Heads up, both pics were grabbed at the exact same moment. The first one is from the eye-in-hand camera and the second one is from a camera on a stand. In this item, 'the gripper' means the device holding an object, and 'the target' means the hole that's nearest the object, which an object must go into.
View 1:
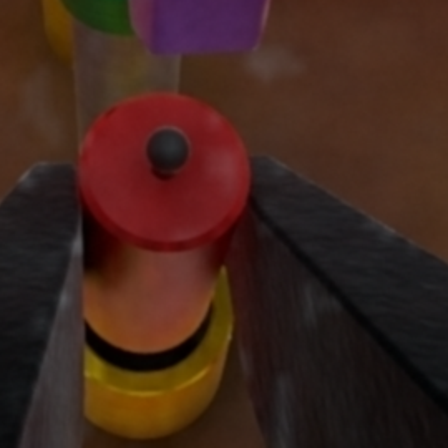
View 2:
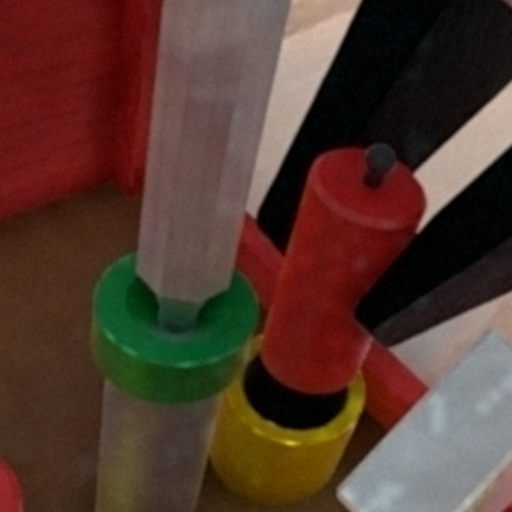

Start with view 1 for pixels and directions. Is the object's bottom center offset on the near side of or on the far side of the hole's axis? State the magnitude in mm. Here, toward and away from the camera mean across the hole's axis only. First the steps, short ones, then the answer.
View 1: bottom at x=142, y=285, hole at x=142, y=301
View 2: bottom at x=310, y=356, hole at x=297, y=383
Let g be the gap along the axis, d the offset away from view 1's camera, and s the offset to the right in view 1
s ≈ 0.0 mm
In view 1 it looks 1.6 mm out along the axis: 0.33 g + 0.94 d = 1.6
In view 2 it looks 4.1 mm out along the axis: 0.58 g - 0.62 d + 0.52 s = 4.1
Solving: g = 6.5 mm, d = -0.6 mm
Final answer: Near side, 0.6 mm

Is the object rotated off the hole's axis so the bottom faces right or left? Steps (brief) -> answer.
Bottom at x=142, y=285
30 mm back along its center line: x=162, y=176
If it were straight, that would be at x=147, y=158
The difference has a component of 15.6 px right
At about 12.05 px/mm, that's 15.6 / 12.05 = 1.3 mm
Its rear end leans asin(1.3 / 30) = 2° that way, so its bottom points left
Final answer: Left

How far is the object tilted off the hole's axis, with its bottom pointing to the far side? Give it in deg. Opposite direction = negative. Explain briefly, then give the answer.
Bottom at x=142, y=285
30 mm back along its center line: x=162, y=176
If it were straight, that would be at x=147, y=158
The difference has a component of 16.8 px to the near side
At about 10.95 px/mm, that's 16.8 / 10.95 = 1.5 mm
Its rear end leans asin(1.5 / 30) = 3° that way, so its bottom points to the far side
Final answer: 3
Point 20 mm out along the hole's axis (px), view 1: x=145, y=228
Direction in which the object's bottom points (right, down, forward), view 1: [0.01, 0.53, 0.85]
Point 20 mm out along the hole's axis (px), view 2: x=328, y=297
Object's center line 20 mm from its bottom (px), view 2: x=346, y=255
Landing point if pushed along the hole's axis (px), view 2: x=301, y=382
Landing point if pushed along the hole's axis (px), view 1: x=141, y=306

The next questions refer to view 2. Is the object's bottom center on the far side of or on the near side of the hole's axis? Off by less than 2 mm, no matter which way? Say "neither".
neither

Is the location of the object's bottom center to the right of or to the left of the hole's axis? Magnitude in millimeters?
Right, 0.4 mm

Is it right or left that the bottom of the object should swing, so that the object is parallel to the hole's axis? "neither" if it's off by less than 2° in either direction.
neither
